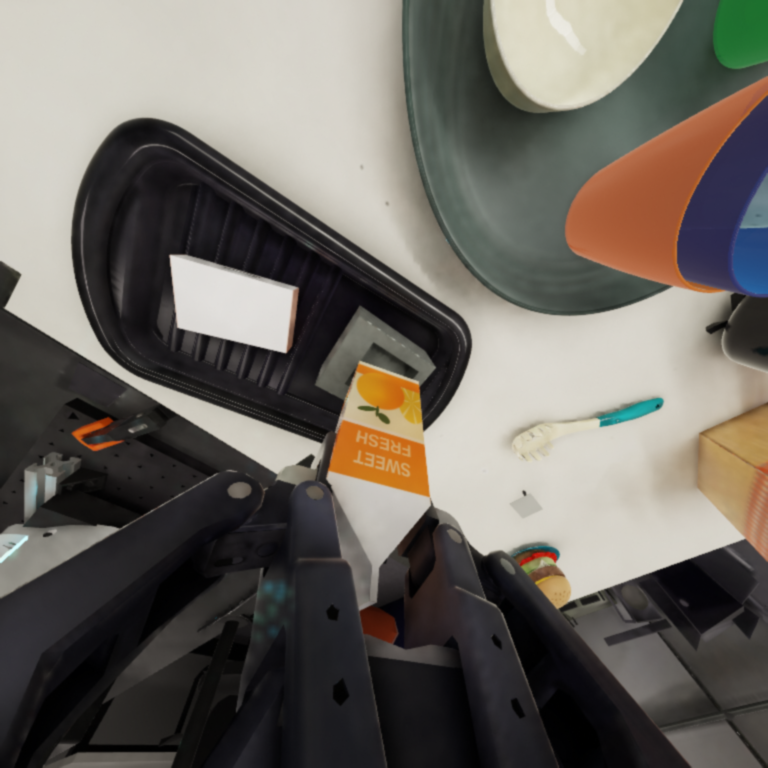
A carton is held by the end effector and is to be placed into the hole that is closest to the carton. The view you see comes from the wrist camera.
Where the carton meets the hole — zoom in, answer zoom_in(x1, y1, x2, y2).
zoom_in(160, 240, 550, 630)
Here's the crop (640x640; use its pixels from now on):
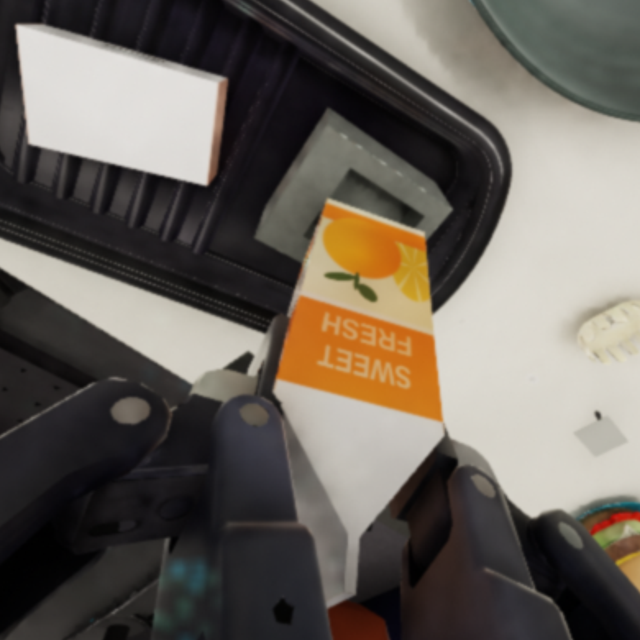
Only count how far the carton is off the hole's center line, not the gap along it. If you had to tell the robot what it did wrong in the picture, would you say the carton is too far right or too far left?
I'd say it's too far left.
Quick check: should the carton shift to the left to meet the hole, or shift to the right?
It should shift to the right.
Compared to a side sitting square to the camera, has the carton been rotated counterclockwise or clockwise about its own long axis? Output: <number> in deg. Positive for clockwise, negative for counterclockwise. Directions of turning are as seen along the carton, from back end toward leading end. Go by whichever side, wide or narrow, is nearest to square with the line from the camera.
15
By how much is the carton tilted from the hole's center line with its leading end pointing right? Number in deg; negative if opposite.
9
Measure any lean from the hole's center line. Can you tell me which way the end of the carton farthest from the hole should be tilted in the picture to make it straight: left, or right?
Right
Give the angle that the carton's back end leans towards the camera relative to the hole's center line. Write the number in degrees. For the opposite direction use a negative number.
-8
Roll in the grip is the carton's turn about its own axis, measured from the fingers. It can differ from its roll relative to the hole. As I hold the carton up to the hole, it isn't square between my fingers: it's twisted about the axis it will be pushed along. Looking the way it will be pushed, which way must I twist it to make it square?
Clockwise
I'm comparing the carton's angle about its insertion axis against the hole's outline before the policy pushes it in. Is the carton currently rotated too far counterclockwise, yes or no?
Yes.
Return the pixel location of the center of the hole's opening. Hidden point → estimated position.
[363, 226]
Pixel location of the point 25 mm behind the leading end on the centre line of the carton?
[354, 295]
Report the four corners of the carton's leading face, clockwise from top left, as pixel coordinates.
[327, 197], [425, 232], [387, 293], [301, 266]
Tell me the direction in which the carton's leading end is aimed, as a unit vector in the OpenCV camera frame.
[0.07, -0.61, 0.79]
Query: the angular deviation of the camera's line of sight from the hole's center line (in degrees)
28
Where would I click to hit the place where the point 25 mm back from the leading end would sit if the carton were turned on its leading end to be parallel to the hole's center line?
[365, 287]
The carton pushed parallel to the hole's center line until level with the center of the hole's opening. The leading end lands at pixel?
[357, 227]
